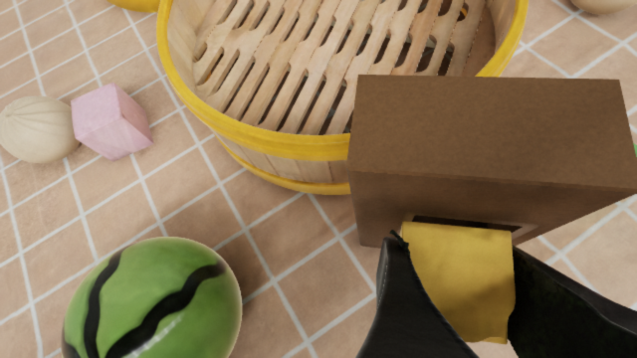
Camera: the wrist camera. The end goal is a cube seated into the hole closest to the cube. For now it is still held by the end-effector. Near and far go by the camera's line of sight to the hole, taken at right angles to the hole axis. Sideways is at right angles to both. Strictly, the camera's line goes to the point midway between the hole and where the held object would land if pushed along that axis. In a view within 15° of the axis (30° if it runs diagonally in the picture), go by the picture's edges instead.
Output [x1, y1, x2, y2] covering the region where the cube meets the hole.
[350, 110, 580, 340]
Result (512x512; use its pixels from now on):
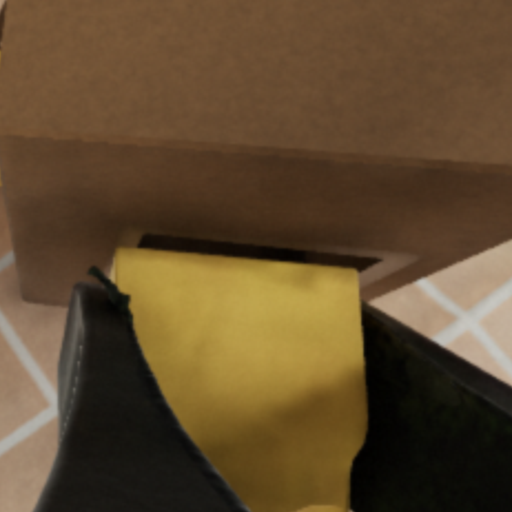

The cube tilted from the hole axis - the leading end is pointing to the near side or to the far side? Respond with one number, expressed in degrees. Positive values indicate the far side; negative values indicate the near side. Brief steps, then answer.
If it were straight, the cube would be seen about 77° from end-on
It's seen about 80° from end-on
Its rear end leans 80 - 77 = 3° to the far side, so its leading end points to the near side
Answer: -3

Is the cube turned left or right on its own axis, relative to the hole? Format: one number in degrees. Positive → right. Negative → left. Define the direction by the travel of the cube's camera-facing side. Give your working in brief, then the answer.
Across its leading end, its midline runs from [111, 264] to [322, 284]
Matched to the hole, that would run from [112, 263] to [321, 284]
So it's rolled about 2° left
Answer: -2

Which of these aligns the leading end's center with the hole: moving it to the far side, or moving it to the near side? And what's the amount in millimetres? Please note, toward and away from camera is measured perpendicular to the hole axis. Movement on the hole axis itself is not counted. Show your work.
Leading end at [213, 273], hole at [233, 270]
Gap along the axis ≈ 3.4 mm
Pushed straight in, it lands at [214, 254]
Its miss has a component of 14.9 px to the near side
Scale that way ≈ 1.38 px/mm
Offset = 14.9 / 1.38 = 10.8 mm
Answer: far side, 10.8 mm

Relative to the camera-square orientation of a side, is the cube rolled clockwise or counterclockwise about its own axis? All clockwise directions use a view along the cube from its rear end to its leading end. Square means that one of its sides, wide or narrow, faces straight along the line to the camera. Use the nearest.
clockwise

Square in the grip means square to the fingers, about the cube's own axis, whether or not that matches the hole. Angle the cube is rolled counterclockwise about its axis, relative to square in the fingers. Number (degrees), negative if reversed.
13

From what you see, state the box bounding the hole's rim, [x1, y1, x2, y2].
[122, 233, 386, 301]

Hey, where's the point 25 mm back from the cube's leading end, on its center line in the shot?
[211, 428]

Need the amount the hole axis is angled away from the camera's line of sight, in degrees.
76°

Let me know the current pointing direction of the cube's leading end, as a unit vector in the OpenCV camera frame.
[0.13, -0.95, 0.29]

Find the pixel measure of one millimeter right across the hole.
5.9

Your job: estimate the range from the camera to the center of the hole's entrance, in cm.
14.4 cm

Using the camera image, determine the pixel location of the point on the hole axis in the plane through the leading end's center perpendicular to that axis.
[233, 289]

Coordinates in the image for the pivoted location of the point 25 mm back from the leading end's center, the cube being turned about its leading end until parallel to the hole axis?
[212, 428]
